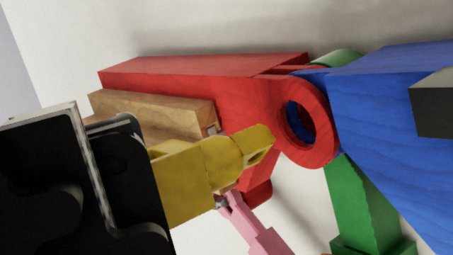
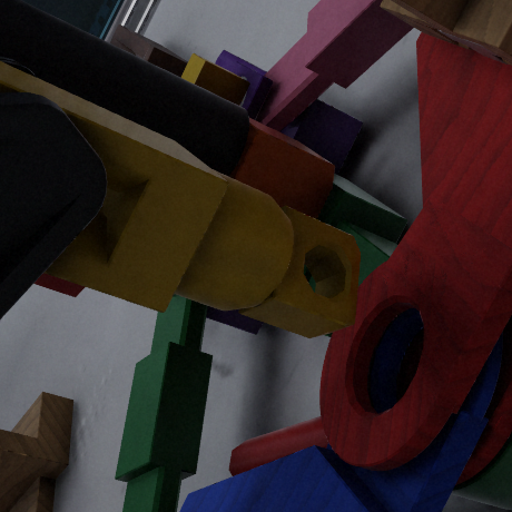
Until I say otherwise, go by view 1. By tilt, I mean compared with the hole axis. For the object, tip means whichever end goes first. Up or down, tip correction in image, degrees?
Up 4°
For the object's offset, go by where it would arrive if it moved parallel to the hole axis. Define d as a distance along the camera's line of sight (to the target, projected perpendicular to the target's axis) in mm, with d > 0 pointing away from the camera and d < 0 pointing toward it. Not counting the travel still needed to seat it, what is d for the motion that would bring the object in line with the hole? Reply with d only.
-7.2
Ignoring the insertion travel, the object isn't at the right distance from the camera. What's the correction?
Bring it closer to the camera.
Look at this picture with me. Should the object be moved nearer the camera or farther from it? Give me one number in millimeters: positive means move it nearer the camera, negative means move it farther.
+7.2 mm
